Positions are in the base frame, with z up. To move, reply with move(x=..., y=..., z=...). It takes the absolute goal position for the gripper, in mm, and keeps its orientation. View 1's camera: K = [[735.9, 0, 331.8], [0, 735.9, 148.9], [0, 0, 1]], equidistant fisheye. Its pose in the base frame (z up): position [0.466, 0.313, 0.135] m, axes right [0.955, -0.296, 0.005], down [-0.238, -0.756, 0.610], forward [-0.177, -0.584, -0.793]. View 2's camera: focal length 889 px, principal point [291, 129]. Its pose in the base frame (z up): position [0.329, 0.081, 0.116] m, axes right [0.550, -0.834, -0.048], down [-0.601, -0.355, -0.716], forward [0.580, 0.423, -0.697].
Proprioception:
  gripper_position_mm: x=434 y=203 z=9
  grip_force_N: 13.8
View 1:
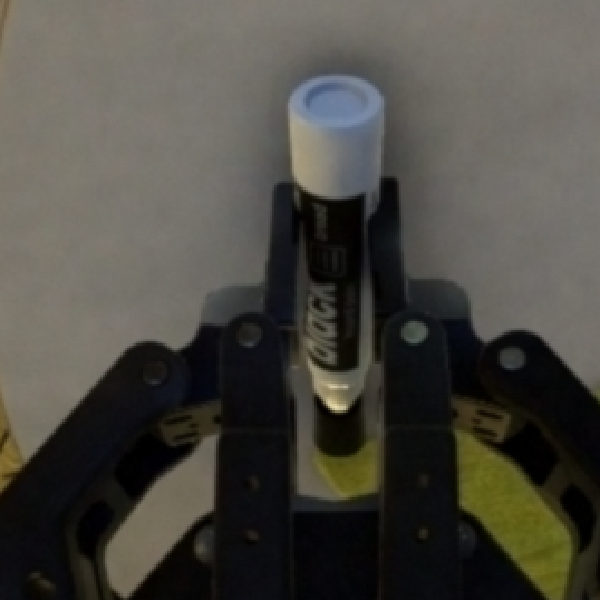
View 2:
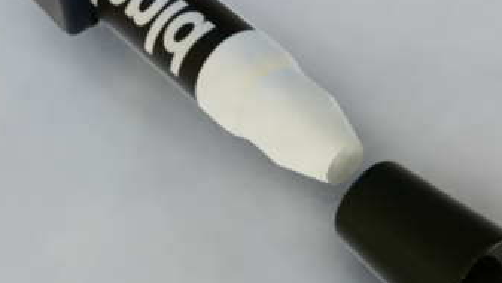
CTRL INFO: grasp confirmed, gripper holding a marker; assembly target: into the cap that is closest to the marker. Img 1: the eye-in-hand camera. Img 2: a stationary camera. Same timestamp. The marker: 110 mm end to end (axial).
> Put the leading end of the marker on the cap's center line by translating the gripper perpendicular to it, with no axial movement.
move(x=434, y=203, z=5)
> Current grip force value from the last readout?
13.8 N
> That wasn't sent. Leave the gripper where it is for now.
move(x=434, y=203, z=9)
